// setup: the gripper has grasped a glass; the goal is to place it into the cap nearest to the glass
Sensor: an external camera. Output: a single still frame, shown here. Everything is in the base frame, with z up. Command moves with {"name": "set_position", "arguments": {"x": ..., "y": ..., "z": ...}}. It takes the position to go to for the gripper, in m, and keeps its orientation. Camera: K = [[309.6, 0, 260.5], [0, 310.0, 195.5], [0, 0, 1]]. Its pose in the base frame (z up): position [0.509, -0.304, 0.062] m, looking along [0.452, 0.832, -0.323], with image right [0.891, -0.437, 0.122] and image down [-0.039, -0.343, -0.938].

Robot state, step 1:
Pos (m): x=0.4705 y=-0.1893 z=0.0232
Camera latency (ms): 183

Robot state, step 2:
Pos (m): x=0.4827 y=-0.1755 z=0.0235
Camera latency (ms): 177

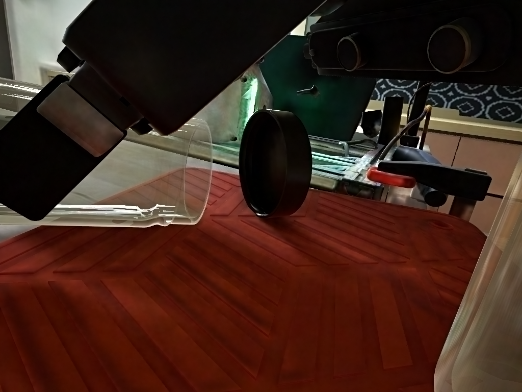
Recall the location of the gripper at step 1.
x=0.4705 y=-0.1893 z=0.0232
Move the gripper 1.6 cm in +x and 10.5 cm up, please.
{"name": "set_position", "arguments": {"x": 0.4987, "y": -0.1755, "z": 0.1285}}
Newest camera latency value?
177 ms
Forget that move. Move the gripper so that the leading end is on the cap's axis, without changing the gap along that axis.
{"name": "set_position", "arguments": {"x": 0.4827, "y": -0.1756, "z": 0.0269}}
